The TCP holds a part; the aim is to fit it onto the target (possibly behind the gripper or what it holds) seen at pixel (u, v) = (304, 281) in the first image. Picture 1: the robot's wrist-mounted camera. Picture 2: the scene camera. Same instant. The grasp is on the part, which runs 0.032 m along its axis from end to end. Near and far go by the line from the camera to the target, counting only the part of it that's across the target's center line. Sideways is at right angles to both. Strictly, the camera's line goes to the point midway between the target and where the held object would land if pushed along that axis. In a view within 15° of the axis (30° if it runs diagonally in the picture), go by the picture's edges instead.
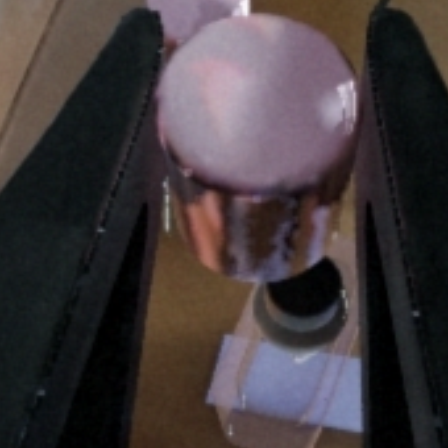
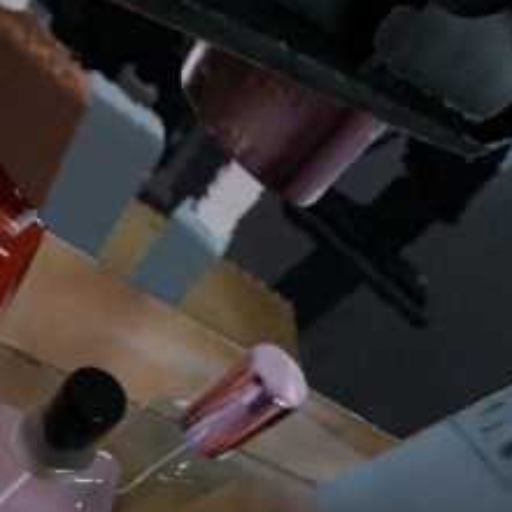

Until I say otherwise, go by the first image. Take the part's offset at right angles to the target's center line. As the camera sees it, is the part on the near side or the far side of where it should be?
the near side

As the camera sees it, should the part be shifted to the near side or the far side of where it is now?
the far side

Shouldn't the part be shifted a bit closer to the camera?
No

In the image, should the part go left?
No

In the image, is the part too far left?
Yes
